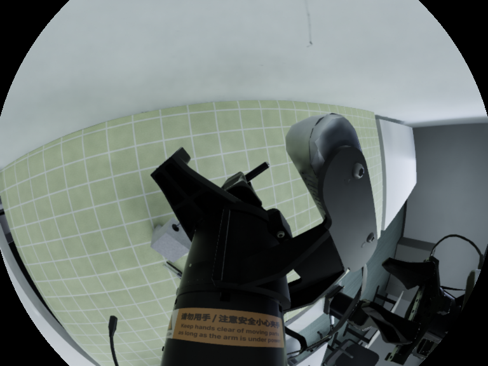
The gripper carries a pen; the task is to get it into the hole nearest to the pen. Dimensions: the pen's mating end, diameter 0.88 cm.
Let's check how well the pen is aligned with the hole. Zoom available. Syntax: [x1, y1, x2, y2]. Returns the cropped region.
[130, 180, 230, 280]
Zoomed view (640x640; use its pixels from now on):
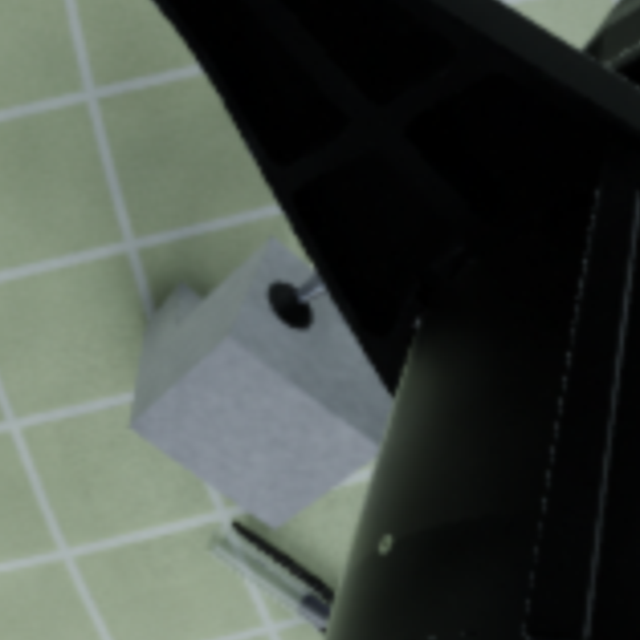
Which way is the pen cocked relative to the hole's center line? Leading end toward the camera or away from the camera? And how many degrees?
Unclear from this view: probably between 19° toward and 9° away. A closer look or another angle would help.
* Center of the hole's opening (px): (290, 305)
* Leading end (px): (300, 297)
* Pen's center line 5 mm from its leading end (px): (318, 284)
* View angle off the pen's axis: 60°
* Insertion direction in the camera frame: [-0.76, 0.63, 0.20]
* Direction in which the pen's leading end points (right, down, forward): [-0.82, 0.56, 0.07]
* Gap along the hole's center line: 4 mm
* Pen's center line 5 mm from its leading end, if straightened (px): (315, 283)
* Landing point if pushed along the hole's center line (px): (290, 306)
